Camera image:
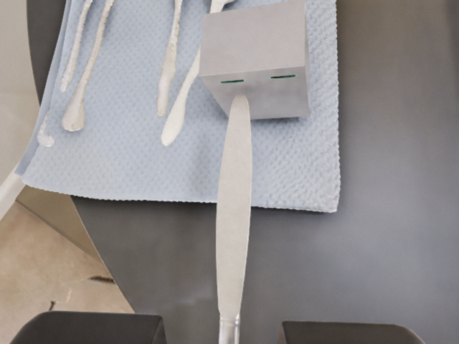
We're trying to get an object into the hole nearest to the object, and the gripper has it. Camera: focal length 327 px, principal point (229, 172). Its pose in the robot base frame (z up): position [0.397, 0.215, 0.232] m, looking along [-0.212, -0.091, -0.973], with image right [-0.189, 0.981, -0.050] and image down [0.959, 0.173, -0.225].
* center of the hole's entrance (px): (232, 81)
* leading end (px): (240, 93)
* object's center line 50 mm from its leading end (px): (236, 181)
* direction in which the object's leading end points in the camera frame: [0.05, -0.97, 0.25]
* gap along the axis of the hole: 4 mm
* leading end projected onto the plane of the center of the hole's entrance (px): (240, 86)
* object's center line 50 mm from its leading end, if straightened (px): (236, 182)
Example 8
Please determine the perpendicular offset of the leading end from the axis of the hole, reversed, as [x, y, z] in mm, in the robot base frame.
[0.6, -4.4, 5.6]
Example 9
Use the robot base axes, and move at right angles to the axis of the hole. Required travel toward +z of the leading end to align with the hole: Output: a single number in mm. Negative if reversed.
6
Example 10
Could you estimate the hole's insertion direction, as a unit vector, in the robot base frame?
[-0.99, -0.14, 0.00]
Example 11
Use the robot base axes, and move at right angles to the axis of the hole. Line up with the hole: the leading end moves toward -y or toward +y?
-y
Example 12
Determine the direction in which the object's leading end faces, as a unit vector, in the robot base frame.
[-0.99, -0.14, -0.03]
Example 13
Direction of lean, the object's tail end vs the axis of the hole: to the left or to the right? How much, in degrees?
right, 0.2°
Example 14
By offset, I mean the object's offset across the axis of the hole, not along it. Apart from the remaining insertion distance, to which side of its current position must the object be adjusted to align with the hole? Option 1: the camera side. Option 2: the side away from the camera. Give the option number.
1
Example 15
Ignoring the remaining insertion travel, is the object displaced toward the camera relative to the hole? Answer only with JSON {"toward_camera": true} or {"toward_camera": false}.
{"toward_camera": false}
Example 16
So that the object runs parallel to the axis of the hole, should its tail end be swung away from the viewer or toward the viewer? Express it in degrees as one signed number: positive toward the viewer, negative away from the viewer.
-1.5
